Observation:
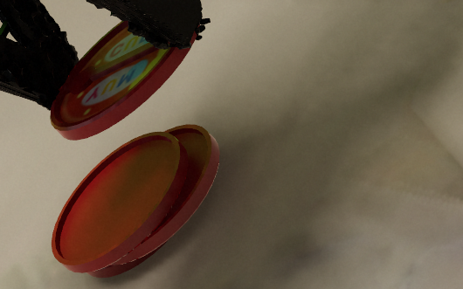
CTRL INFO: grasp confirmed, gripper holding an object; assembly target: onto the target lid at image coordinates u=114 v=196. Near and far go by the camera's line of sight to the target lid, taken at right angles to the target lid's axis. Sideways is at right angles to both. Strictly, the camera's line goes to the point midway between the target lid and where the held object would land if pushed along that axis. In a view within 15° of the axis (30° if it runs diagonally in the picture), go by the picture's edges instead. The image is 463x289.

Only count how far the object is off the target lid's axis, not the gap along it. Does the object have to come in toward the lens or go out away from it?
out
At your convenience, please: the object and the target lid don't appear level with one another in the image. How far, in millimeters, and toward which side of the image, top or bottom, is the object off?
Toward the top, 28.1 mm
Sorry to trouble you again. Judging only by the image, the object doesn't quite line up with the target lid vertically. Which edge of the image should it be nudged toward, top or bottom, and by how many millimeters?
Bottom, 28.1 mm
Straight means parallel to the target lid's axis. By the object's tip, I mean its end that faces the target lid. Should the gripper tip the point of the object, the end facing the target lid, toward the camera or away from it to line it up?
Away from it
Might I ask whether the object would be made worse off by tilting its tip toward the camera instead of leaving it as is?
Yes
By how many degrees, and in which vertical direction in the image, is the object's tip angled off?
2° down
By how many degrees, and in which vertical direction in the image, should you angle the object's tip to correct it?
2° up
